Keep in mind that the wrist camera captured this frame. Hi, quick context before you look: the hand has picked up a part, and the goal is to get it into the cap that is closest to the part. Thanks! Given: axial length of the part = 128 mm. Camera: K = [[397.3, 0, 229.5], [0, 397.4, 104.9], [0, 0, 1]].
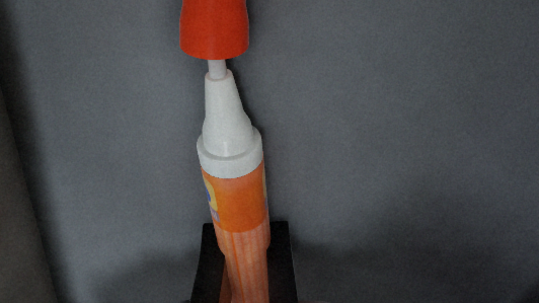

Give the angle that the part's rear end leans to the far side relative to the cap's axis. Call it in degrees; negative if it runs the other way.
-1
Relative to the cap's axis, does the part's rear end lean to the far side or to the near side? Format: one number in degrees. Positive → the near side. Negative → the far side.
1
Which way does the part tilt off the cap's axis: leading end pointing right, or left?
Left
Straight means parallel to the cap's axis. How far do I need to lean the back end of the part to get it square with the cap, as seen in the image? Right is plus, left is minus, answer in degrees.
-8°
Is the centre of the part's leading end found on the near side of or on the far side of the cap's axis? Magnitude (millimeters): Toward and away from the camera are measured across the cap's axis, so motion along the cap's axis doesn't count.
0.2 mm to the near side
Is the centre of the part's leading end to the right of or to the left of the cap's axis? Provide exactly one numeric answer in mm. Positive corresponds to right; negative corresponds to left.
0.2
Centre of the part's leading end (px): [215, 53]
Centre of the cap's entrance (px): [214, 43]
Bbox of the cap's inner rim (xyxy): [183, 31, 244, 58]
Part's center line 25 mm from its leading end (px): [229, 144]
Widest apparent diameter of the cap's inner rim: 61 px
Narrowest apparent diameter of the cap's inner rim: 26 px
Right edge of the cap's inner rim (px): [244, 44]
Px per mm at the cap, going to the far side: 2.1
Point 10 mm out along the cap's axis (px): [214, 84]
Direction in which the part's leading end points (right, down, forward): [-0.12, -0.83, -0.55]
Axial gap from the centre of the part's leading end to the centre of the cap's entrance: 2.2 mm
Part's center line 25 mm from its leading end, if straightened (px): [215, 144]
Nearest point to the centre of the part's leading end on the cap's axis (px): [214, 53]
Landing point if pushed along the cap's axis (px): [215, 44]
